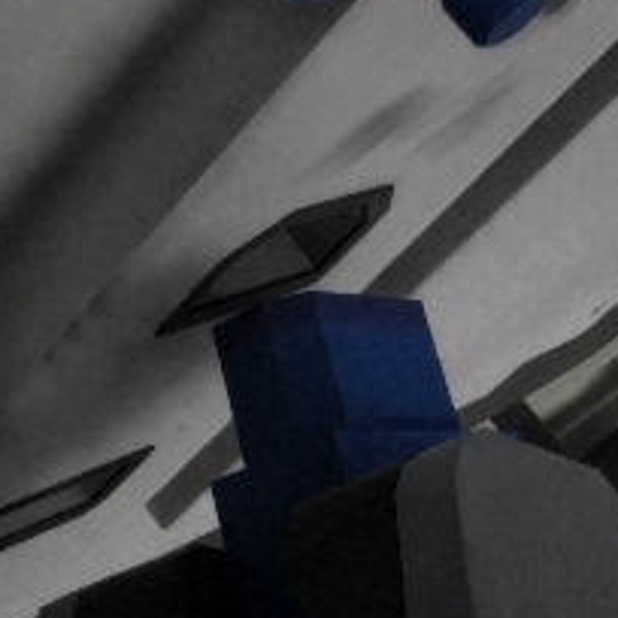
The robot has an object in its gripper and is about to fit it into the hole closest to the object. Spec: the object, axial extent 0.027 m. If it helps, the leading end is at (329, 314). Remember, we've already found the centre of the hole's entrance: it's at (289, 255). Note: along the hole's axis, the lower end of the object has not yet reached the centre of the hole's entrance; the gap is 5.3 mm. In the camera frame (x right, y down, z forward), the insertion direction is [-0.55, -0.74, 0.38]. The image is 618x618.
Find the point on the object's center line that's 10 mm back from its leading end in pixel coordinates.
(364, 443)
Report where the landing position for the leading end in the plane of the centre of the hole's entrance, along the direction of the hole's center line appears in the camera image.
(287, 259)
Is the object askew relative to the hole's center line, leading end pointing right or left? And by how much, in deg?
Right, 21.8°
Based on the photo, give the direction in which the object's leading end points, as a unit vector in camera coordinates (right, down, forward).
[-0.20, -0.89, 0.42]
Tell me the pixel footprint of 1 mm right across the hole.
13.2
